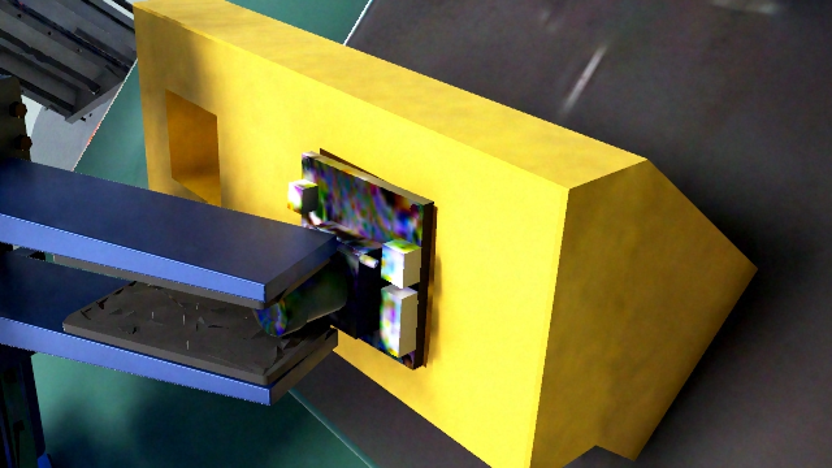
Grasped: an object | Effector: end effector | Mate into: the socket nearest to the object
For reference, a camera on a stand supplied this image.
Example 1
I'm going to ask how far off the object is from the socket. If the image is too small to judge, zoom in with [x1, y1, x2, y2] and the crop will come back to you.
[190, 40, 560, 410]
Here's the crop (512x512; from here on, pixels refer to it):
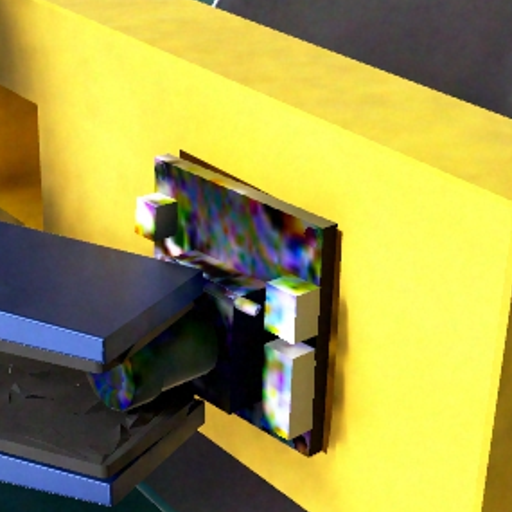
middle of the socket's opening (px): (252, 299)
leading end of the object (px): (243, 299)
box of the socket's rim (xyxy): [178, 148, 344, 455]
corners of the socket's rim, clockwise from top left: (179, 148), (344, 232), (328, 455), (178, 353)
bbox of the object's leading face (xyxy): [166, 153, 337, 451]
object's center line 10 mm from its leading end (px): (195, 316)
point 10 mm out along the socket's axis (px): (202, 317)
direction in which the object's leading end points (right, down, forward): [0.70, -0.25, 0.66]
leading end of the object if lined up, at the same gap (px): (244, 302)
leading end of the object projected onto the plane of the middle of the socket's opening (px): (252, 295)
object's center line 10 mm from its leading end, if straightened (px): (193, 317)
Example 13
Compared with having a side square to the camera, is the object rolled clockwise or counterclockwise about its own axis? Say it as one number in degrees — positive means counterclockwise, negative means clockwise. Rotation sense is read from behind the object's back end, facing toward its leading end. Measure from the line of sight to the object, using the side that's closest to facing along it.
-33
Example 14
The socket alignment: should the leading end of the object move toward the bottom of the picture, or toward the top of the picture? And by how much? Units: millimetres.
down, 0.5 mm
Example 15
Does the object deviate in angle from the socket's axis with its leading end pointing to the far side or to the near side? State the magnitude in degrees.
far side, 4 degrees
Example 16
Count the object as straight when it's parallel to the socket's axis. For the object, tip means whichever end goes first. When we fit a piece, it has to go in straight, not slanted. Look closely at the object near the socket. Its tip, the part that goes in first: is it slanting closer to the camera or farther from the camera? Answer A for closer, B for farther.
B
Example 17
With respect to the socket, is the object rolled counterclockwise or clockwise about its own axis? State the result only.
counterclockwise
